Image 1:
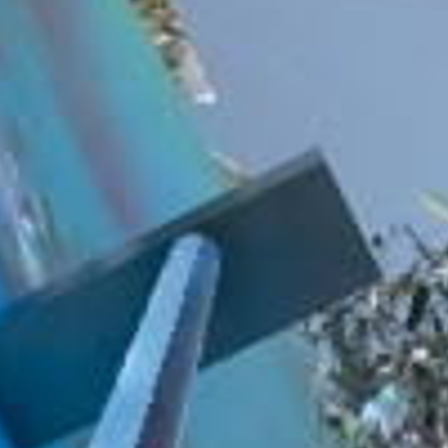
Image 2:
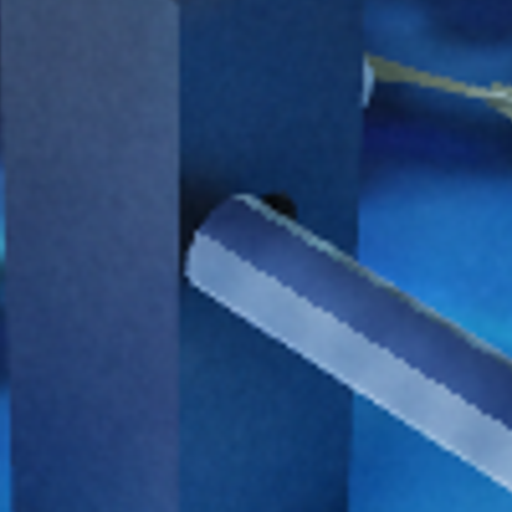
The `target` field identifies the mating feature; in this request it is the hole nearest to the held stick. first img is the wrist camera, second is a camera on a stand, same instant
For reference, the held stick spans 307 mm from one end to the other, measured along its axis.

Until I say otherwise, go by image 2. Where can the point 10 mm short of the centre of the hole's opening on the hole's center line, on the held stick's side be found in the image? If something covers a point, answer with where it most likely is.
(331, 292)
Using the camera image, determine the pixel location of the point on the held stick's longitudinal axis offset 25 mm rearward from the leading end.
(416, 363)
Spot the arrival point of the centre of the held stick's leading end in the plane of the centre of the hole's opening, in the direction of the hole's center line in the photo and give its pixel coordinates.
(217, 237)
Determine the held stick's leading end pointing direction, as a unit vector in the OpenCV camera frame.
[-0.76, -0.44, 0.47]
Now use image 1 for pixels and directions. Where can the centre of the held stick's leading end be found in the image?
(195, 258)
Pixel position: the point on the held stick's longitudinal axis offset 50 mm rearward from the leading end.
(175, 322)
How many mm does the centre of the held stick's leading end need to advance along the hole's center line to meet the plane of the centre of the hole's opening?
0.5 mm
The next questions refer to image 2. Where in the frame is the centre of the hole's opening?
(255, 248)
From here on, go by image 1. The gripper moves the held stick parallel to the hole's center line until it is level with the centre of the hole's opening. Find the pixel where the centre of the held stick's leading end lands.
(195, 257)
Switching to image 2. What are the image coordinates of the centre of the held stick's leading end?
(221, 239)
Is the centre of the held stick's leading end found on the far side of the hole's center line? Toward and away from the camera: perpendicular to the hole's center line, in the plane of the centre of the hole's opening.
No
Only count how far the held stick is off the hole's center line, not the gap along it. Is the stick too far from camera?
No
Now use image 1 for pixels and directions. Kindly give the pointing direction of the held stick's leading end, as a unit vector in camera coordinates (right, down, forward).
[0.07, -0.22, 0.97]
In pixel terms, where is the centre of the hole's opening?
(186, 293)
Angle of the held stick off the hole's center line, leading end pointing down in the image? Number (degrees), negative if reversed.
-1
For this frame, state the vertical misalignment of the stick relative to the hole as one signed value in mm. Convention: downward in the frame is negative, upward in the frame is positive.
+7.5 mm
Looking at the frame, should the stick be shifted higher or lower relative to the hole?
Lower
